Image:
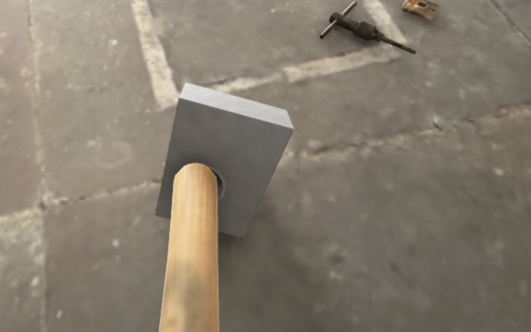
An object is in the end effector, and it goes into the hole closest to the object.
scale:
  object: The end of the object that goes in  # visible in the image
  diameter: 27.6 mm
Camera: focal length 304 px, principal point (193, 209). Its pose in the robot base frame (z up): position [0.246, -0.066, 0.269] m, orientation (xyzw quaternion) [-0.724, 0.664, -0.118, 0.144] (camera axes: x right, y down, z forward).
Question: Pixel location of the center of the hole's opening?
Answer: (199, 186)

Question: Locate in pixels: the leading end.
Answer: (195, 175)

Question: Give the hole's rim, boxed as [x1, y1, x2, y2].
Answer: [177, 166, 223, 205]

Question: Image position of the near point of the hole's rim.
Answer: (203, 166)

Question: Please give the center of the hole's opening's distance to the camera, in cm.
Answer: 21.0 cm

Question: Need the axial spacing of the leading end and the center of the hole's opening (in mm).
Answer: 3.8 mm

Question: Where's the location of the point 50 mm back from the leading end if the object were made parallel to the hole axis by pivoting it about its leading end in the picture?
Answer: (185, 224)

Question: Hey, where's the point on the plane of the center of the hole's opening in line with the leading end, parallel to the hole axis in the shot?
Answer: (195, 172)

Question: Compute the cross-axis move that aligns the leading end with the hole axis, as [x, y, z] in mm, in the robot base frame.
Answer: [-5.7, -3.0, -9.2]

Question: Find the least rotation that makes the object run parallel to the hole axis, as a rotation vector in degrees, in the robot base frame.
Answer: [-3, 10, -6]

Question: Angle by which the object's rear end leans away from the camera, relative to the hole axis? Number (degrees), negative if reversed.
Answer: 9.7

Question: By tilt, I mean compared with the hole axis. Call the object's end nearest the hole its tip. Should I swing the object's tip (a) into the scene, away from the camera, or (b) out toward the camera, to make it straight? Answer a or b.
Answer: a

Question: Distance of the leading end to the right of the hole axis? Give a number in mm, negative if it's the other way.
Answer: -4.2

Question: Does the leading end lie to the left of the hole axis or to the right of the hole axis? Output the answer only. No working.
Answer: Left

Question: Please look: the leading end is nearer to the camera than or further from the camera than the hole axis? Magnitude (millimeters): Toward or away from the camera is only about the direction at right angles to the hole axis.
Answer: Nearer, 10.4 mm

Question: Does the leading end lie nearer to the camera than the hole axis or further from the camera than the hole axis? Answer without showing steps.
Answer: Nearer
